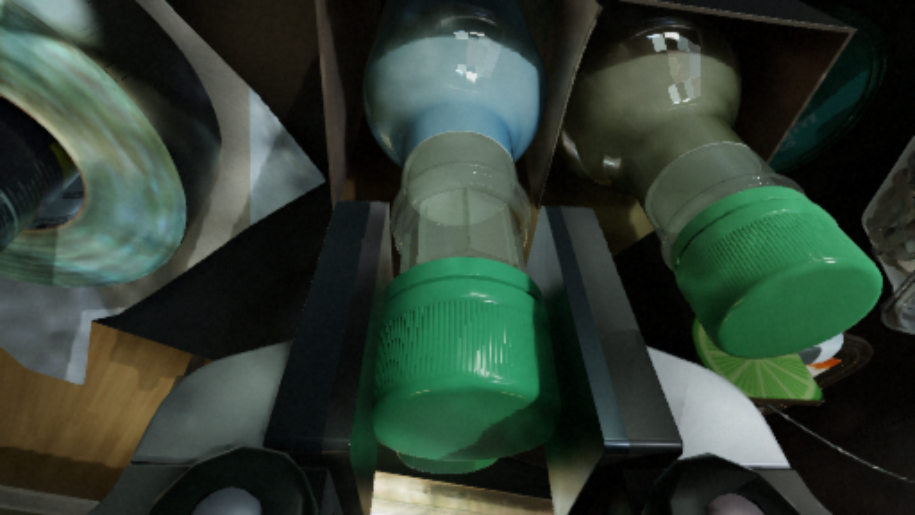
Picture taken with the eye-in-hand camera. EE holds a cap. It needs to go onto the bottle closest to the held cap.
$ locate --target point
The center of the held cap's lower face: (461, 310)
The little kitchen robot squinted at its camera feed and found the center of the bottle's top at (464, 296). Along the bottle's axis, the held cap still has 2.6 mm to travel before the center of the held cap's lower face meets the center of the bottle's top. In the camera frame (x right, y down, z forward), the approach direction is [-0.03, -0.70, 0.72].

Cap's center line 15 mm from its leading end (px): (463, 404)
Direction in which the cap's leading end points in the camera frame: [-0.01, -0.74, 0.67]
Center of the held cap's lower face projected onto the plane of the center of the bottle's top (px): (461, 298)
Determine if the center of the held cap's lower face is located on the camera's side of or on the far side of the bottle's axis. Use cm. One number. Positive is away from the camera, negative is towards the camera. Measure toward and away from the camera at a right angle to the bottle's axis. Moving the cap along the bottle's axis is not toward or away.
+0.03
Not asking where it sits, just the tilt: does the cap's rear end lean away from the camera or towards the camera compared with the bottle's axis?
Away
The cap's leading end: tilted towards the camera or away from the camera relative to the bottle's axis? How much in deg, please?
Towards, 4 degrees
